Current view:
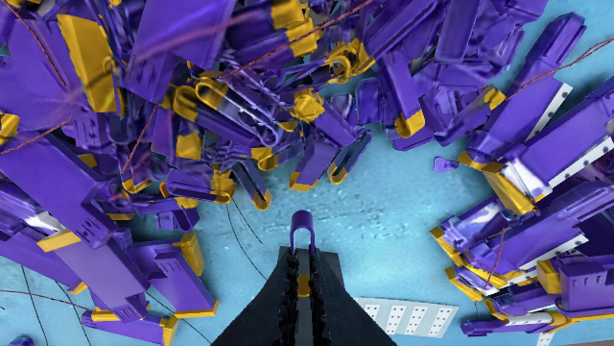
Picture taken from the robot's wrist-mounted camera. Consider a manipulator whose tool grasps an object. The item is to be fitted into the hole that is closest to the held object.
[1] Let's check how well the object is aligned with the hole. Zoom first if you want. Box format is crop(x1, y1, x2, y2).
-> crop(210, 156, 400, 346)
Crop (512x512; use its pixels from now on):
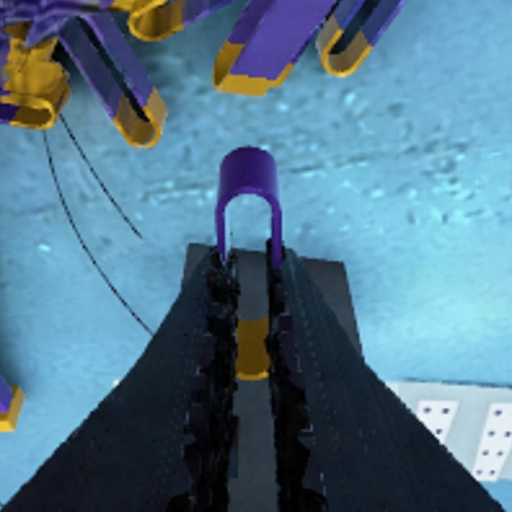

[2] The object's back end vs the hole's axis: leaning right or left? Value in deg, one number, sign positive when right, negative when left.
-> -10

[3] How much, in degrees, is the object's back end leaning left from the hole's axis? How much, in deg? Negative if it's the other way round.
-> 10

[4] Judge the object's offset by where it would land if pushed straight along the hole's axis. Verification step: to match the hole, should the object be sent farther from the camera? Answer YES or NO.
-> YES

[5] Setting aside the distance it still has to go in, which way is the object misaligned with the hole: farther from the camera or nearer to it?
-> Nearer

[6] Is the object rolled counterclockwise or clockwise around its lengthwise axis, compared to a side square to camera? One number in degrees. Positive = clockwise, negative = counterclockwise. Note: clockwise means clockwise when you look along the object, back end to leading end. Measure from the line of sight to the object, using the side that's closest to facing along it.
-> 1

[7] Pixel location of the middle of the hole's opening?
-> [212, 442]

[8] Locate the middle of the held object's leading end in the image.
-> [251, 352]

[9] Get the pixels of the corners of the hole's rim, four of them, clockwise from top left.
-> [189, 410], [239, 415], [237, 478], [182, 473]

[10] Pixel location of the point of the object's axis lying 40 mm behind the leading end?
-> [248, 165]

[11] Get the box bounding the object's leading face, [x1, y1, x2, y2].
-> [231, 325, 272, 381]

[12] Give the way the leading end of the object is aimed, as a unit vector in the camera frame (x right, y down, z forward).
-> [0.01, 0.93, 0.37]

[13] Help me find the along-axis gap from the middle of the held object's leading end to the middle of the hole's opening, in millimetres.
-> 31.0 mm

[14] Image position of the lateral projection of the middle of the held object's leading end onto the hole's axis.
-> [236, 335]

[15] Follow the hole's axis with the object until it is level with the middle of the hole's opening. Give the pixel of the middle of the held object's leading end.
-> [226, 460]
